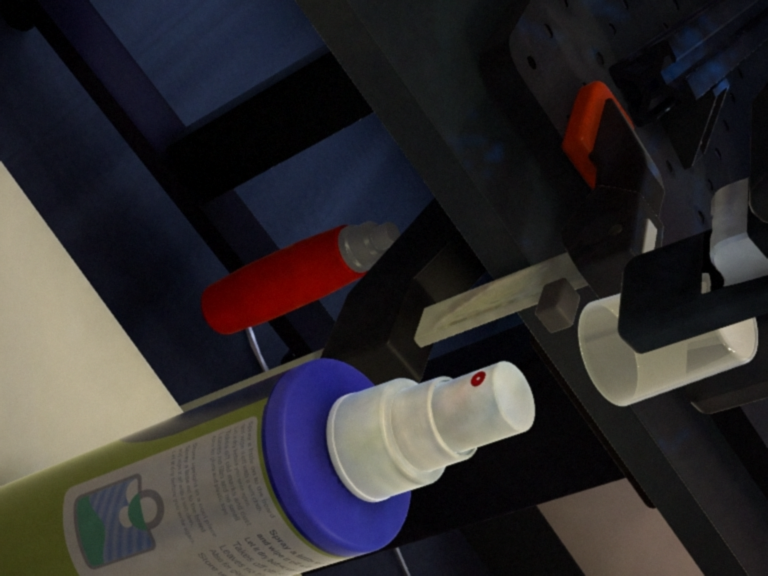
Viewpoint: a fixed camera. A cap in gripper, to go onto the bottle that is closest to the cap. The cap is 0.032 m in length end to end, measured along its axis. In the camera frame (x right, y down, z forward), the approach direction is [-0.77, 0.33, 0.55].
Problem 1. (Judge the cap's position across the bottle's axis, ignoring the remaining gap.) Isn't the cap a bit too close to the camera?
No

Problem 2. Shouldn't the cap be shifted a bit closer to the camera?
Yes
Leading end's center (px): x=609, y=353
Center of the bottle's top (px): x=515, y=395
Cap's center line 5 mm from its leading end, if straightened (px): x=628, y=346
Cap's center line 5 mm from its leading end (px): x=628, y=347
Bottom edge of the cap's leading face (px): x=627, y=405

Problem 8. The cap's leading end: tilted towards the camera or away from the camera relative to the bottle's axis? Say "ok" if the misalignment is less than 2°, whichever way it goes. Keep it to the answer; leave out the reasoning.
Away

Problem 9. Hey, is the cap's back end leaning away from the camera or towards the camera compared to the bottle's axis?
Towards
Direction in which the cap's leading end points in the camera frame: [-0.75, 0.30, 0.59]
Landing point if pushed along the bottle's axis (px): x=514, y=386
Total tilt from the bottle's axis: 3°
